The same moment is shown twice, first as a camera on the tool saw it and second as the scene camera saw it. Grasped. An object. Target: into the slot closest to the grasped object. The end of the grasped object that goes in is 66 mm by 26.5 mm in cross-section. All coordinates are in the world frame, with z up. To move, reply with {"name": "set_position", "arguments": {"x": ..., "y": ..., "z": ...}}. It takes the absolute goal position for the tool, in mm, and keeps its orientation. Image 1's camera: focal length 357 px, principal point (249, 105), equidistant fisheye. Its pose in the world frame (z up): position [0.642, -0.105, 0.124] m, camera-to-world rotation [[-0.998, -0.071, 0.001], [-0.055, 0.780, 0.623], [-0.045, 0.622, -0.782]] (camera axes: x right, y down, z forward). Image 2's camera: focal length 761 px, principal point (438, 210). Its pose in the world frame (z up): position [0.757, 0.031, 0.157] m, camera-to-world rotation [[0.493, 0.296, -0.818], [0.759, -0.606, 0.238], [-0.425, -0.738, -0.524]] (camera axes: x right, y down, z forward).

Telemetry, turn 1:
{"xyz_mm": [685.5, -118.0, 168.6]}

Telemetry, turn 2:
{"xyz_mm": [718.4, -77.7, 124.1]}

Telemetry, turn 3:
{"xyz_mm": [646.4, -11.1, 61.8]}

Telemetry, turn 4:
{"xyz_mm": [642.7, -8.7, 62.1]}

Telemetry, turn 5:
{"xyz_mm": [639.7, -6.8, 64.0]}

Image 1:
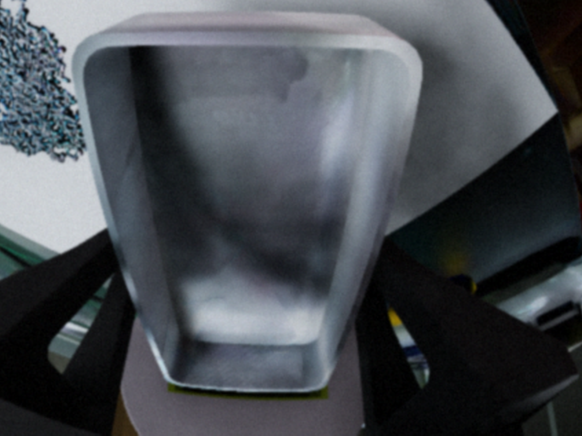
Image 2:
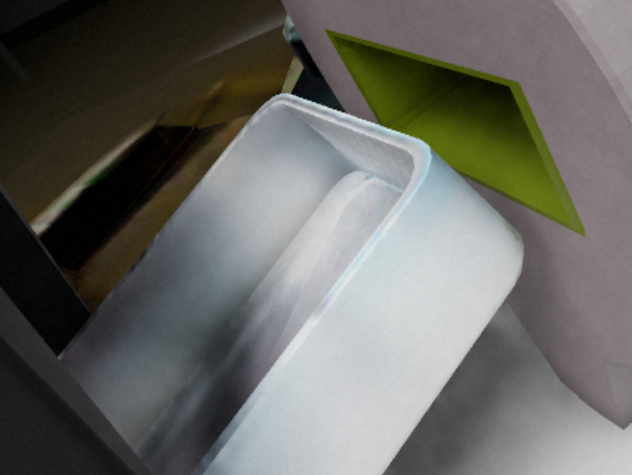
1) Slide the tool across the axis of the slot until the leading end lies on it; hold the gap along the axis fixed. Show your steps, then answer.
Now at [639.7, -6.8, 64.0]
Move by [-2.0, 0.0, 0.0]
x: 639.7 - 2.0 = 637.7
y: -6.8 + 0.0 = -6.8
z: 64.0 + 0.0 = 64.0
Answer: {"name": "set_position", "arguments": {"x": 637.7, "y": -6.8, "z": 64.0}}
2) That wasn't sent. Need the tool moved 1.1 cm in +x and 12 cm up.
{"name": "set_position", "arguments": {"x": 650.7, "y": -6.8, "z": 184.0}}
